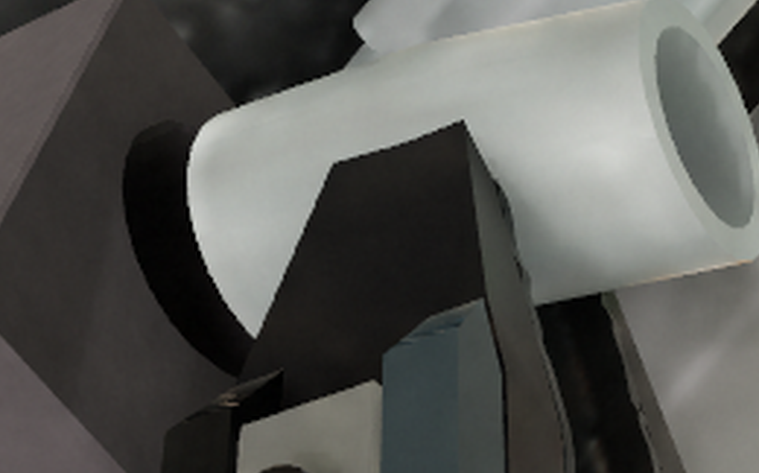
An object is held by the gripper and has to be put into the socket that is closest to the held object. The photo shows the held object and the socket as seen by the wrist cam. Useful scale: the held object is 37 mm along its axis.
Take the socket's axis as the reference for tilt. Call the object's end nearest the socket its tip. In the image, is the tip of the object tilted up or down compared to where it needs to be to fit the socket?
up
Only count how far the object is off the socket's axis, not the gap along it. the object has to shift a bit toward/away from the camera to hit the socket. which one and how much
away, 2 mm
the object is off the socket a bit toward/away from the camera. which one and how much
toward, 2 mm
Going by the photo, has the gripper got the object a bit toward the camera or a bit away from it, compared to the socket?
A bit toward the camera, 2 mm.
